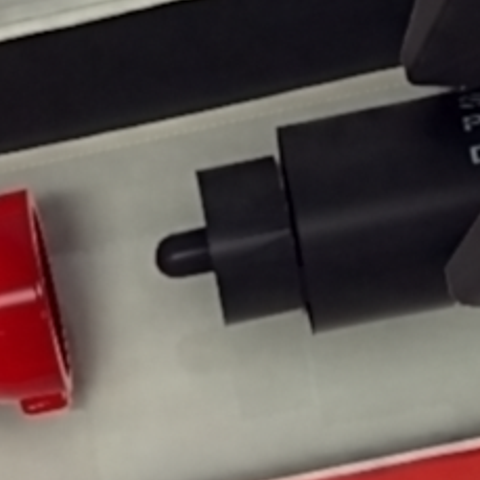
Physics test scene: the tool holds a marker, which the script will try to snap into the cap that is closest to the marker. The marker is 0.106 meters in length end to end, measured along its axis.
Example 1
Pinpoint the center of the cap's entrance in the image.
[50, 292]
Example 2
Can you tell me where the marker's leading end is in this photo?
[153, 260]
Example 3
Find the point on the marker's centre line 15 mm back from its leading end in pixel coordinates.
[322, 227]
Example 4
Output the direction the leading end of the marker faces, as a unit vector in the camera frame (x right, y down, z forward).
[-0.98, 0.18, 0.06]
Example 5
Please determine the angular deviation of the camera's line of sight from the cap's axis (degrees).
87
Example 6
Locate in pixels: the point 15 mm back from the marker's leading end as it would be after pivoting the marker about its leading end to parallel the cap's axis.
[322, 225]
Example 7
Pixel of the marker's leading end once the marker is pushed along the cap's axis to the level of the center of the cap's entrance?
[49, 282]
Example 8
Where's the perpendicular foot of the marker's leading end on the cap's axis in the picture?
[155, 271]
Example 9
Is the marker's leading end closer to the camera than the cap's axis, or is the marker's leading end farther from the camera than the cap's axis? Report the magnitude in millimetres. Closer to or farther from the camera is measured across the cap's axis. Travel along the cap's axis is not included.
Can't tell exactly from this view: probably between 6.0 mm closer and 8.0 mm farther. I'd look again from closer, or from another side.
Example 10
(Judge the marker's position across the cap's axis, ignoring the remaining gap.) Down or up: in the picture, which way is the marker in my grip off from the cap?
up
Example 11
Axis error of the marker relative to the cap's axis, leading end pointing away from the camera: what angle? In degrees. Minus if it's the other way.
0
